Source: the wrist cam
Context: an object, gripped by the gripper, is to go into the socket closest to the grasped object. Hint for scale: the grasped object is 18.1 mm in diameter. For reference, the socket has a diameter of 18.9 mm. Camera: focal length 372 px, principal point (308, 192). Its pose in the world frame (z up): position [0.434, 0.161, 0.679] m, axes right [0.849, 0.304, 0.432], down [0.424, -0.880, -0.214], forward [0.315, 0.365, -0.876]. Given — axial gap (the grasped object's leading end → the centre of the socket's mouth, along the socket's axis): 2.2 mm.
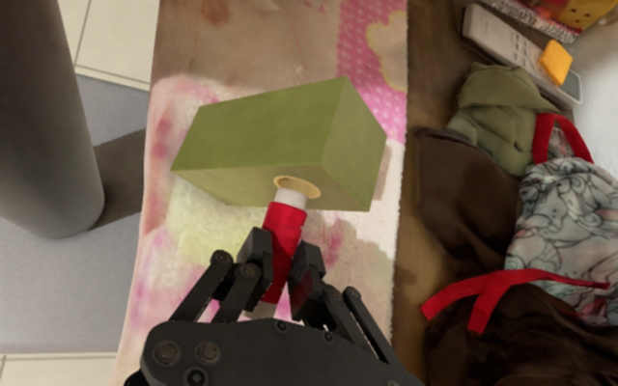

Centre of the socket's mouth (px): (297, 187)
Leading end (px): (293, 192)
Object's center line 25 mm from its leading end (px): (276, 244)
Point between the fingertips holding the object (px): (278, 242)
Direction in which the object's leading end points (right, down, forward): [0.29, -0.94, 0.16]
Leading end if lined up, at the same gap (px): (295, 191)
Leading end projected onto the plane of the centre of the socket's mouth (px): (294, 188)
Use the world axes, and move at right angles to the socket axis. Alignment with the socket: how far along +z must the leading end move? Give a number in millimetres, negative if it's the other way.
1.9
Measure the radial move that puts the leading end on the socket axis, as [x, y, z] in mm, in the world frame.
[0.2, 0.0, 1.9]
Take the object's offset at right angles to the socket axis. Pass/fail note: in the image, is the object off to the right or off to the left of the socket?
Off to the left
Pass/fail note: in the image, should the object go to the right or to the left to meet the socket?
To the right
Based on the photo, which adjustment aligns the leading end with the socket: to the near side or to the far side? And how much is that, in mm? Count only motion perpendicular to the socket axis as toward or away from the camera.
1.7 mm to the near side
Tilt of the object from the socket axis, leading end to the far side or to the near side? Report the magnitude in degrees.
11° to the near side
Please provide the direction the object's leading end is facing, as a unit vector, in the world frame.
[-0.10, 0.98, 0.18]
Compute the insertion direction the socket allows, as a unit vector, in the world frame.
[-0.03, 1.00, 0.00]
